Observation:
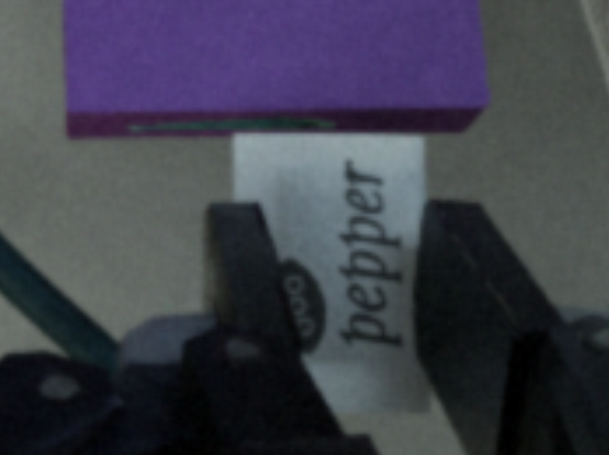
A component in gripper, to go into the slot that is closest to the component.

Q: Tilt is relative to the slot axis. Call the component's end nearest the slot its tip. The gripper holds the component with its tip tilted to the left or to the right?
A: The tip is tilted to the right.

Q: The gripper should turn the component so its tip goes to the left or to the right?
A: So the tip goes to the left.

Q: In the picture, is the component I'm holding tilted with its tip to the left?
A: No

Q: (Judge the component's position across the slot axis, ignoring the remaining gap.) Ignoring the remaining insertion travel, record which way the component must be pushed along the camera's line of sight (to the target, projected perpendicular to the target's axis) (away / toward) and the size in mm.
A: Away, 11 mm

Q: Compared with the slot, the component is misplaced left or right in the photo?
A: Right

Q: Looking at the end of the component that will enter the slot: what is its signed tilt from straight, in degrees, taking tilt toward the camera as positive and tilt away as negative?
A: 6°
